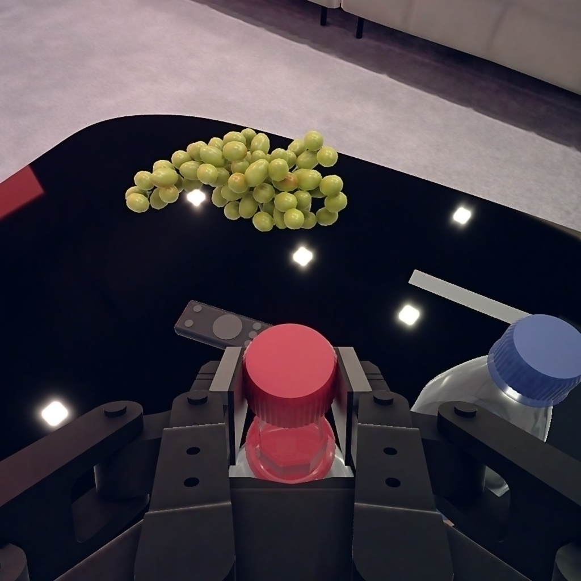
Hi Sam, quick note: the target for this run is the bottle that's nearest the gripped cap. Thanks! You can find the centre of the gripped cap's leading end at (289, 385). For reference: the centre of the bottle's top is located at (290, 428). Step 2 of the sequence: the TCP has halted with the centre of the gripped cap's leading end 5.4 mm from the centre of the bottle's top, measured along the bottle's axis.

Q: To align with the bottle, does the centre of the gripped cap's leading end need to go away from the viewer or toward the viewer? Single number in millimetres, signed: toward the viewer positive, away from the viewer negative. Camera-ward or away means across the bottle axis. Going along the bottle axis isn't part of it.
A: +13
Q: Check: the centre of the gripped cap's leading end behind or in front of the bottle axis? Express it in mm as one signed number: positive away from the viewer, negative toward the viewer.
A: +13
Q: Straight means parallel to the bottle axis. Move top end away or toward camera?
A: toward
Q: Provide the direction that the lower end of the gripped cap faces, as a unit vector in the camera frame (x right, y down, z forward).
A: [0.00, 0.67, 0.74]
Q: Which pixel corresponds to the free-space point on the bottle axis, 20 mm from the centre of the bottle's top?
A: (290, 404)
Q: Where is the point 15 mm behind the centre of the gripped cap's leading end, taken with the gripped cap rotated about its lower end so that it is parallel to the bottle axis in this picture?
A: (290, 364)
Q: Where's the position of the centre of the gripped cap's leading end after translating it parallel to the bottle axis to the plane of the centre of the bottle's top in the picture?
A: (289, 392)
